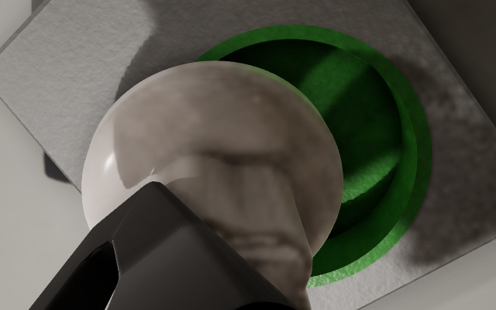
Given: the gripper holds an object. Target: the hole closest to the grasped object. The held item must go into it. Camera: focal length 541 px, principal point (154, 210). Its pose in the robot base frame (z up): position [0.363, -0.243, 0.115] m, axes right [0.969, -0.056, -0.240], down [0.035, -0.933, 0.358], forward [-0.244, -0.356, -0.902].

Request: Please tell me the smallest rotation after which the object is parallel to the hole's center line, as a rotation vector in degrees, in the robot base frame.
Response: [-12, -11, 0]

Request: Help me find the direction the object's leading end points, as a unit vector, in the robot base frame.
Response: [-0.19, 0.20, -0.96]

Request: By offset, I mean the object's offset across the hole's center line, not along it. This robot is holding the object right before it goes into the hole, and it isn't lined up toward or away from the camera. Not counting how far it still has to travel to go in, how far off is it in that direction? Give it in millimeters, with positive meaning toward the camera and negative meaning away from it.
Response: -4.6 mm

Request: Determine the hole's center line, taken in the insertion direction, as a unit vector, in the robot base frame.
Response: [0.00, 0.00, -1.00]

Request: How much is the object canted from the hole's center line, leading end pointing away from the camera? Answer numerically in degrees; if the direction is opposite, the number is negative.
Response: -8

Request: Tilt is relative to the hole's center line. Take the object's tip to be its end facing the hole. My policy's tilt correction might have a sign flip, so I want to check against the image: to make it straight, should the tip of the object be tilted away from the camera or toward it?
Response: The tip should be tilted away from the camera.

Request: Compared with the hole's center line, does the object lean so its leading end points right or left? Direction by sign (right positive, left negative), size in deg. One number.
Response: -14

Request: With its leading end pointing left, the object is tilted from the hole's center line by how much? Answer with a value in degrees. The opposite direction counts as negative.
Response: 14

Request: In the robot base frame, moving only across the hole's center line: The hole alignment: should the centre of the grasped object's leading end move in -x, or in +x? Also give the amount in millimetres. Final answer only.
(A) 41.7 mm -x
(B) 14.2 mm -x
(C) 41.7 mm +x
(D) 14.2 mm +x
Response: D

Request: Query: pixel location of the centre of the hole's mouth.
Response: (281, 168)

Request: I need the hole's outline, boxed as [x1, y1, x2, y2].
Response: [161, 39, 417, 278]

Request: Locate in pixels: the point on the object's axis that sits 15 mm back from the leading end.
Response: (213, 223)

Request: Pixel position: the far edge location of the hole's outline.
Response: (247, 273)

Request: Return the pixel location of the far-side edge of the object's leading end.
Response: (180, 275)

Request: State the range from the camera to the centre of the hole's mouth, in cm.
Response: 11.6 cm

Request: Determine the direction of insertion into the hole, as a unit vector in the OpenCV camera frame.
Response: [0.24, -0.36, 0.90]

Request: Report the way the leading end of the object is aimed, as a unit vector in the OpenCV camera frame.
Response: [0.03, -0.54, 0.84]

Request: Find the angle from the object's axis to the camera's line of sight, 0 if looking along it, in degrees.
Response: 30°

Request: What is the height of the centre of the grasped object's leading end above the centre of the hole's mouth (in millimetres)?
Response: 7.3 mm

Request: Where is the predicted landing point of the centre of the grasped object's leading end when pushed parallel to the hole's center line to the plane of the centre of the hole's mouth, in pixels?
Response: (213, 171)

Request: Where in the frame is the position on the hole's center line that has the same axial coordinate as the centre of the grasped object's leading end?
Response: (280, 179)
